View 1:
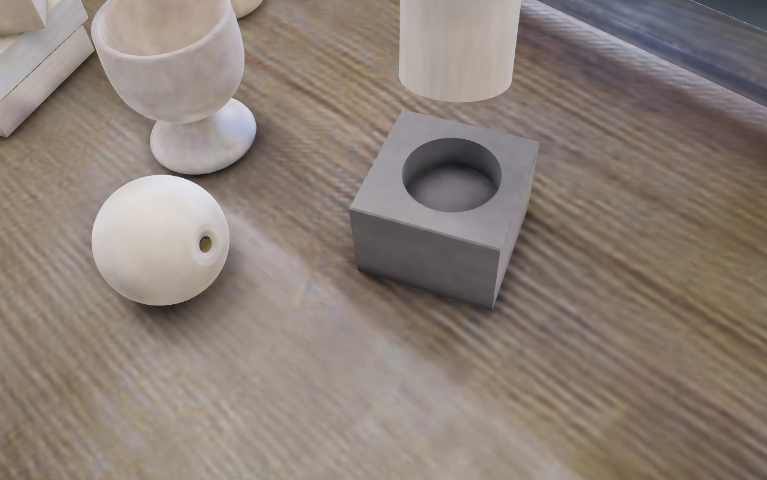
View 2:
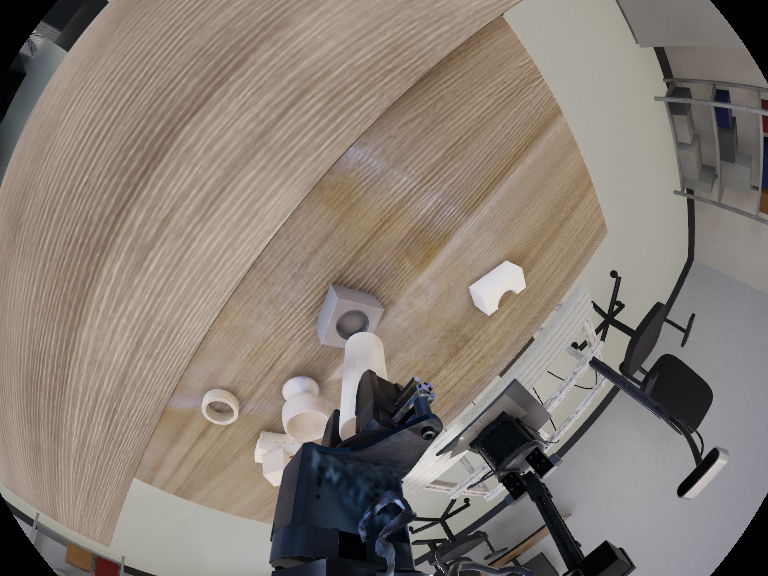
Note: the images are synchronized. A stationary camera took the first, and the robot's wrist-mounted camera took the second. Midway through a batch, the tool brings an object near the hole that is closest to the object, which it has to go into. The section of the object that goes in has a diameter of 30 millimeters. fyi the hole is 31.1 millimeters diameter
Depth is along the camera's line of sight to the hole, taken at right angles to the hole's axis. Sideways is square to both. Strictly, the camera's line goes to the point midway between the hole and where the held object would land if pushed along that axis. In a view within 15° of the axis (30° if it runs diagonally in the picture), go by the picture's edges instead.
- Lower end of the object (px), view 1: (455, 76)
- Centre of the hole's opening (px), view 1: (451, 173)
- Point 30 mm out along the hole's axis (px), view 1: (454, 100)
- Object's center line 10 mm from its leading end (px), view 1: (457, 40)
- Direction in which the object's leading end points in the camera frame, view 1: [0.00, 0.79, 0.62]
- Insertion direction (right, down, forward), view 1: [0.05, 0.59, 0.80]
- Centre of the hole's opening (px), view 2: (352, 325)
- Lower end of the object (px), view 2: (364, 348)
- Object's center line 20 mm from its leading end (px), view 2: (364, 362)
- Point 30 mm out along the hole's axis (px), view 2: (361, 342)
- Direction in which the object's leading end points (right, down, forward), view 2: [-0.07, -0.33, 0.94]
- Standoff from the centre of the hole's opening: 38.3 mm
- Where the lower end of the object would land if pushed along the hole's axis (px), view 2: (352, 325)
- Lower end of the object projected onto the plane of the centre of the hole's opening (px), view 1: (451, 172)

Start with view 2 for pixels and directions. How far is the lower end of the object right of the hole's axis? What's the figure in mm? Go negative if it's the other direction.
-0.3

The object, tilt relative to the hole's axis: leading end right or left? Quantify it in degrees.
13 deg right

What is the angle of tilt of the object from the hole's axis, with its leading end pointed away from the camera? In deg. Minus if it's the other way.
9

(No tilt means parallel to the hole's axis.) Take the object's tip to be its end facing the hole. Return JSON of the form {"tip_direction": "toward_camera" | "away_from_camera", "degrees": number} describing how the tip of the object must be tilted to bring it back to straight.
{"tip_direction": "toward_camera", "degrees": 9}
